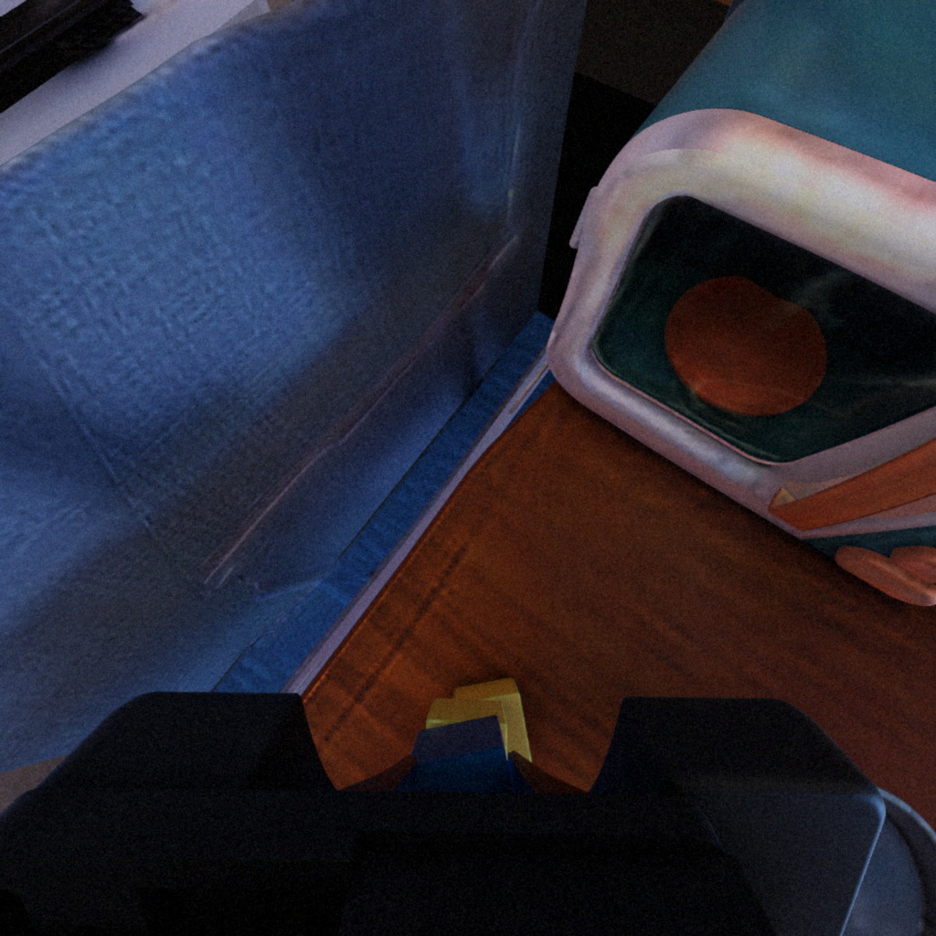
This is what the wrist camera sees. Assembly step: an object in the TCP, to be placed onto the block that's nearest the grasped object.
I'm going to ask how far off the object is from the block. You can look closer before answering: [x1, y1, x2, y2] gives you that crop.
[350, 670, 540, 860]
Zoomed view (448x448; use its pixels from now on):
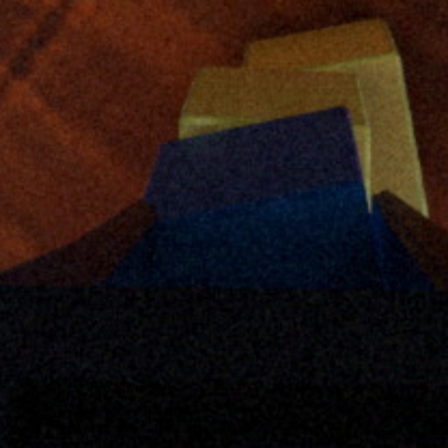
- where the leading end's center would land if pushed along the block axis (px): [271, 232]
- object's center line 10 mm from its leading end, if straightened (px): [269, 266]
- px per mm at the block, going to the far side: 7.9
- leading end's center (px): [271, 234]
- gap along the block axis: 1 mm

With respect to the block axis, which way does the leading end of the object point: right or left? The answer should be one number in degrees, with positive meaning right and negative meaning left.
-1

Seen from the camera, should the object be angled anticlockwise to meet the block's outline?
No

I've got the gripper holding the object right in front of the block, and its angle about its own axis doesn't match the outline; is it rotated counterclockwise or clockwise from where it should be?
It's rotated 11° counterclockwise from where it should be.

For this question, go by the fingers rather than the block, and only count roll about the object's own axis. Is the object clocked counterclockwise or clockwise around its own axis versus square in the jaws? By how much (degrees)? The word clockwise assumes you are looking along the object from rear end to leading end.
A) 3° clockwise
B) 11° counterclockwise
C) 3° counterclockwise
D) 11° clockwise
B

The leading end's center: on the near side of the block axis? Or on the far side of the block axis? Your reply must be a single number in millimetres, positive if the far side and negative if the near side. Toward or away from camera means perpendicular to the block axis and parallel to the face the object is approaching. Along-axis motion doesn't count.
-1

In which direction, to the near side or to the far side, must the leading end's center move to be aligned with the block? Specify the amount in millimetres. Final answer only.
1 mm to the far side
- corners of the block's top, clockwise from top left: [177, 117], [370, 119], [375, 365], [170, 363]
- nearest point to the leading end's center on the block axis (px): [273, 239]
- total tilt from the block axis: 1°
